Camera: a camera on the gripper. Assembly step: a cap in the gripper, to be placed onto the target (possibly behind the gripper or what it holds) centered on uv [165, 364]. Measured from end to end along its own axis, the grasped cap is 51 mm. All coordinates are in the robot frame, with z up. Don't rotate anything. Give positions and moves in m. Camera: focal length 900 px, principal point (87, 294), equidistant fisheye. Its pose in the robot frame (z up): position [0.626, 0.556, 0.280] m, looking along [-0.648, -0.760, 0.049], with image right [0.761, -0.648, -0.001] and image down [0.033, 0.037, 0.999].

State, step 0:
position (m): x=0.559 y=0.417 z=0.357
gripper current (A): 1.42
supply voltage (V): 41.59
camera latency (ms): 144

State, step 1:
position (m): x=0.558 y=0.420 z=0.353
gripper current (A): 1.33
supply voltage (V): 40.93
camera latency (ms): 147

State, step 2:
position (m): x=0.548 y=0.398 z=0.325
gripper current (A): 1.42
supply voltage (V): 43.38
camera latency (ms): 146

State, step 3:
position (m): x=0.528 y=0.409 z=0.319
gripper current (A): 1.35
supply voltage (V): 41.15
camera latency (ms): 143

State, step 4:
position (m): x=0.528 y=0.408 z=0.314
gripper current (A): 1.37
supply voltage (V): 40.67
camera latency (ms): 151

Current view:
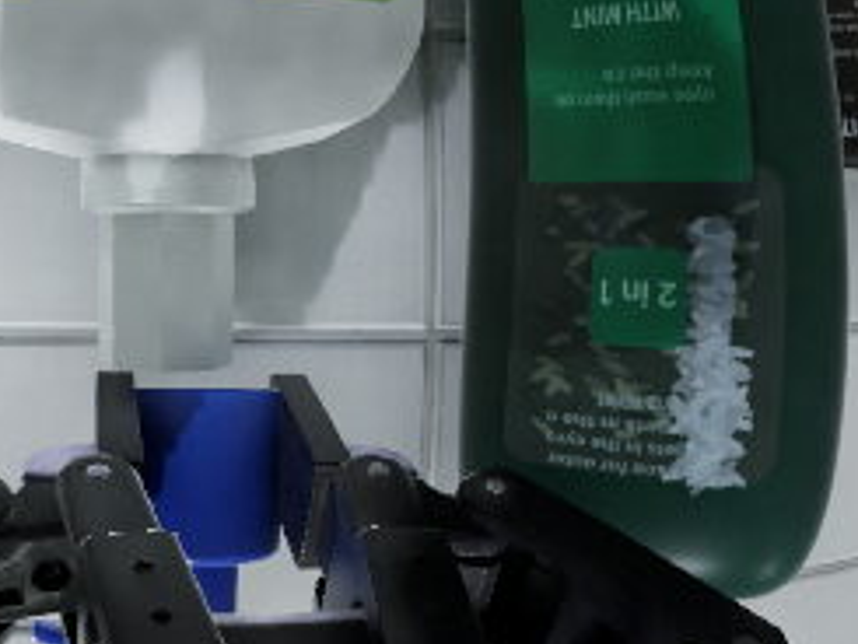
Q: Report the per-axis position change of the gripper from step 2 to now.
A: x=-0.020 y=0.010 z=-0.011
